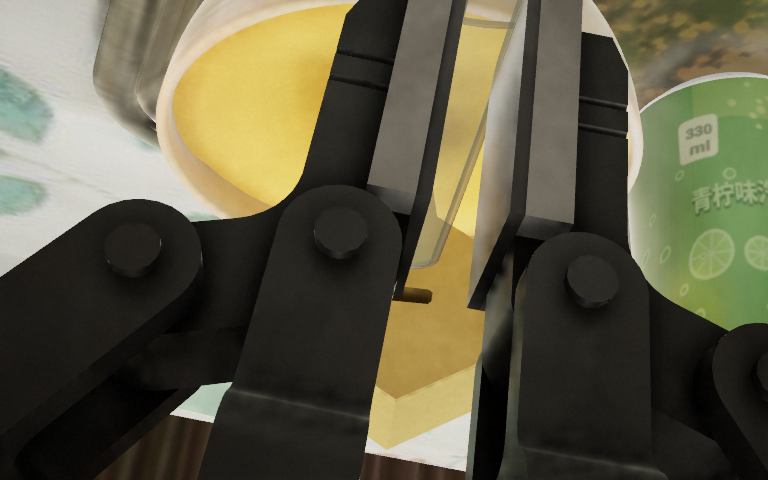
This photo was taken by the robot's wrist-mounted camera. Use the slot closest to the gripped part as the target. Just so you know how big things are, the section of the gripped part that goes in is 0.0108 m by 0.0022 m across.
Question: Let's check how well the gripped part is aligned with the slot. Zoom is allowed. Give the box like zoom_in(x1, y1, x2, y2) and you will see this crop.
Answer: zoom_in(360, 220, 470, 330)
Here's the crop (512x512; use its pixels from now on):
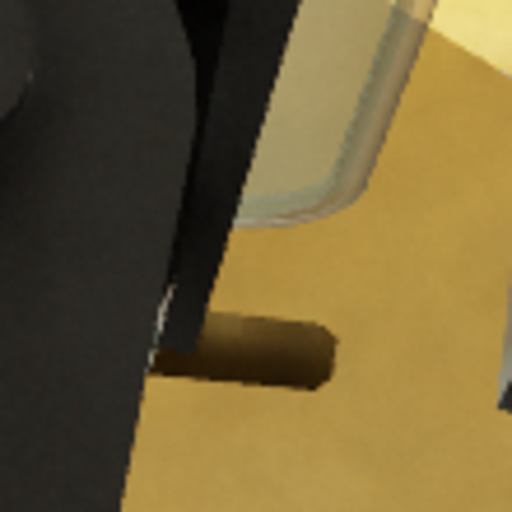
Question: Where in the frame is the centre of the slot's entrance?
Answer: (205, 345)
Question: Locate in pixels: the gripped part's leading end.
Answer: (221, 218)
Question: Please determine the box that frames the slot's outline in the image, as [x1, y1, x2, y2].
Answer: [72, 302, 337, 391]
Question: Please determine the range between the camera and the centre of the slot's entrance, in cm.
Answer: 19.3 cm
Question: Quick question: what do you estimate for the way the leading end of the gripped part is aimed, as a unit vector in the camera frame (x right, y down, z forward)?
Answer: [-0.12, 0.46, 0.88]
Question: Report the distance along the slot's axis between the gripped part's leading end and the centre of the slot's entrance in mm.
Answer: 16 mm
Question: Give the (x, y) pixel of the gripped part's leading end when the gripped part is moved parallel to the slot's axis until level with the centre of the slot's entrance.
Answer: (196, 376)
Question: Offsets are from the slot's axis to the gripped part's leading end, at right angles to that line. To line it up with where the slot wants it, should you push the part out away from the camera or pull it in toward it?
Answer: Push out
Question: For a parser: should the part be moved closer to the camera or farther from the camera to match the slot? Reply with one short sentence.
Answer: It should be moved farther from the camera.
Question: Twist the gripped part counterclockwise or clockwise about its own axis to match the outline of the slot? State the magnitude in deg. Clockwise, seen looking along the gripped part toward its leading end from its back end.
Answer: clockwise, 4°
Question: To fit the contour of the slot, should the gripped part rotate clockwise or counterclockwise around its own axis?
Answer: clockwise
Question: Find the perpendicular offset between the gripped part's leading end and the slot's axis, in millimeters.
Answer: 2 mm
